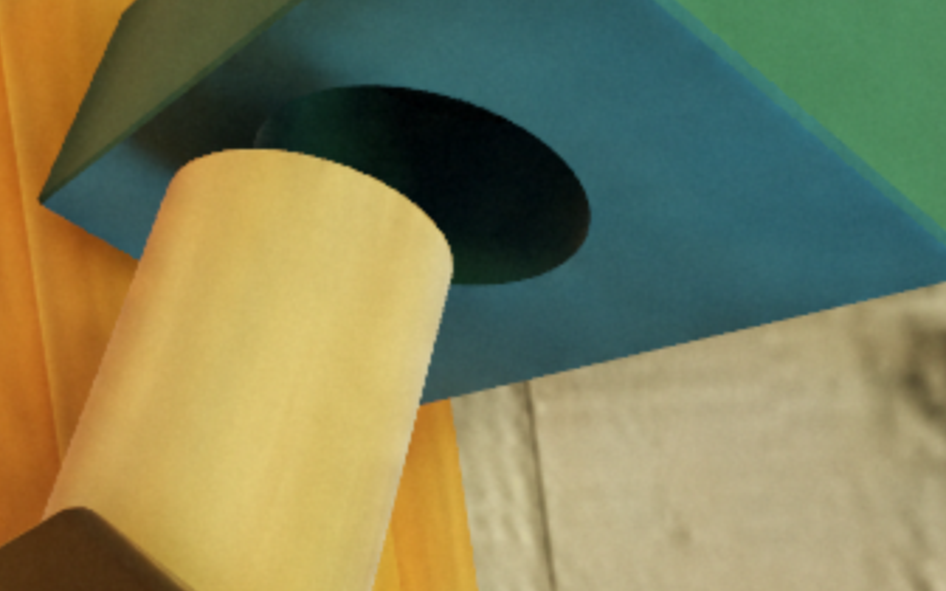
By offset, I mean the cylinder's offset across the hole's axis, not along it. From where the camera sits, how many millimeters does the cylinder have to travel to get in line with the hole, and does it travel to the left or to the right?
9 mm, to the right

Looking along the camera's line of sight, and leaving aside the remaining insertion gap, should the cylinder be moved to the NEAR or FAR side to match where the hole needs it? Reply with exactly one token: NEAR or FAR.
NEAR

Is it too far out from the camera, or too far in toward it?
Too far out from the camera, 2 mm.

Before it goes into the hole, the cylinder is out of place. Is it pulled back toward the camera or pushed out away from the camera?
Pushed out
